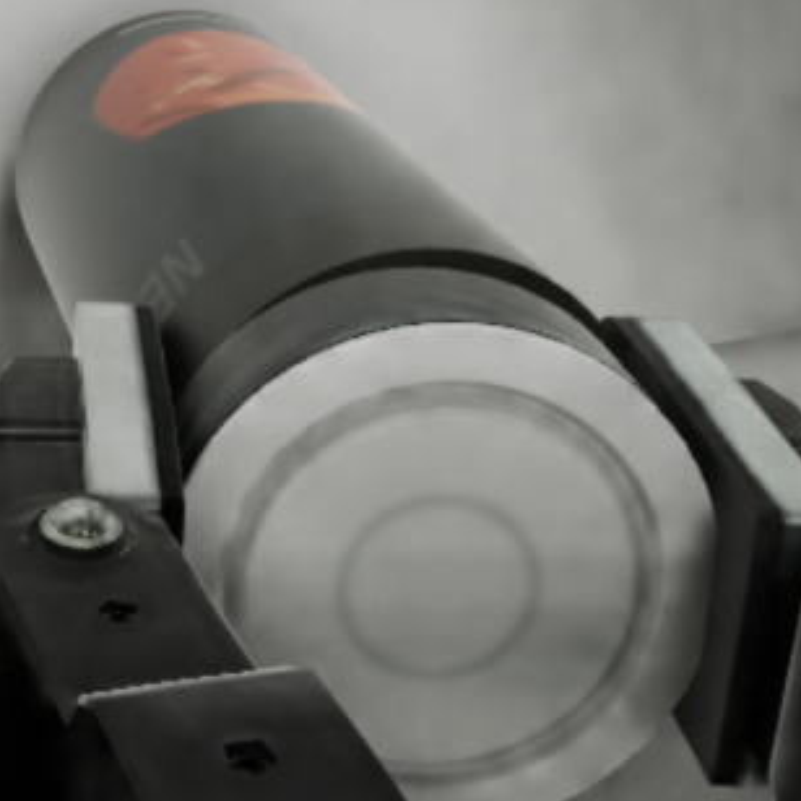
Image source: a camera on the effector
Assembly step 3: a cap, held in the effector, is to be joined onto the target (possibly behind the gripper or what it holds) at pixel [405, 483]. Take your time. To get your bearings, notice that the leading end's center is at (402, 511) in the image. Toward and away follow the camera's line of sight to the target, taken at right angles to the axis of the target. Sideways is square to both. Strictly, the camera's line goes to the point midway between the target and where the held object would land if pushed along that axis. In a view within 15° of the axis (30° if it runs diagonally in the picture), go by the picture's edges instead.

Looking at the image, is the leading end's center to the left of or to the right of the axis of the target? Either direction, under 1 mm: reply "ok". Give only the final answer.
left

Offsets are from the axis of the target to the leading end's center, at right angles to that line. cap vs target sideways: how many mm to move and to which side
1.5 mm, right

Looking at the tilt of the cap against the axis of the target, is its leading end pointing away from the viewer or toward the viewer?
away

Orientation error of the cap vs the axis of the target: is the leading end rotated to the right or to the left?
right

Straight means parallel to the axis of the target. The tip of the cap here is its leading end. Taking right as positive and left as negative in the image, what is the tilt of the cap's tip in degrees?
5°
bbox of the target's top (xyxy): [158, 248, 647, 700]
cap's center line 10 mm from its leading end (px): (430, 571)
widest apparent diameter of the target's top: 500 px
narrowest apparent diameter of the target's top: 433 px
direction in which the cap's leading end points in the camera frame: [0.02, -0.25, 0.97]
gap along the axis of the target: 4.2 mm
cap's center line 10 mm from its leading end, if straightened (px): (446, 575)
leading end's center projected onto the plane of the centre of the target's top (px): (384, 487)
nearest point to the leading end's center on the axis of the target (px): (423, 507)
